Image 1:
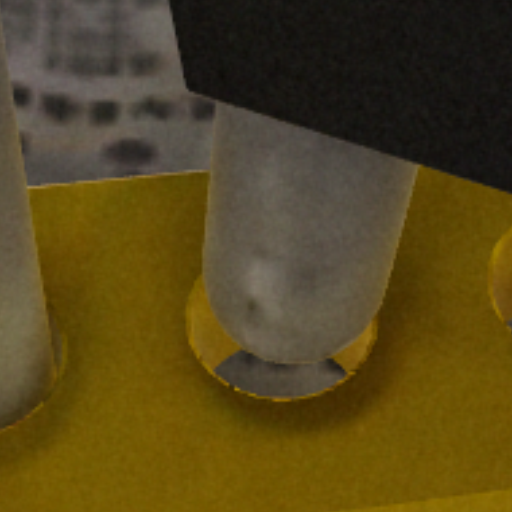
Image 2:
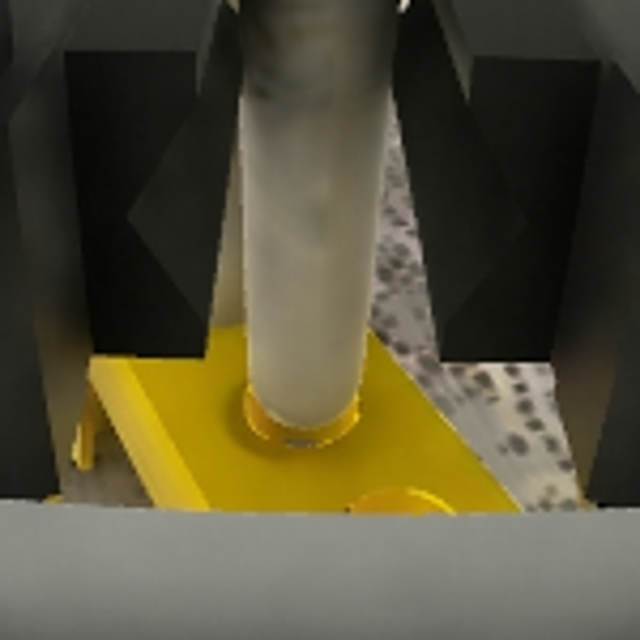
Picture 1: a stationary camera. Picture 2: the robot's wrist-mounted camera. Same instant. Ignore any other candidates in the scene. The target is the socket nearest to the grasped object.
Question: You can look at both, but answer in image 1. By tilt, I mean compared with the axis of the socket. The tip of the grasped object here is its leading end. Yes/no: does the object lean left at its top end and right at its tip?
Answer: no

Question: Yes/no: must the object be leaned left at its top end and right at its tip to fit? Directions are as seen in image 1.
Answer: yes

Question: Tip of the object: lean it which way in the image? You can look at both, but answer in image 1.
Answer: Right
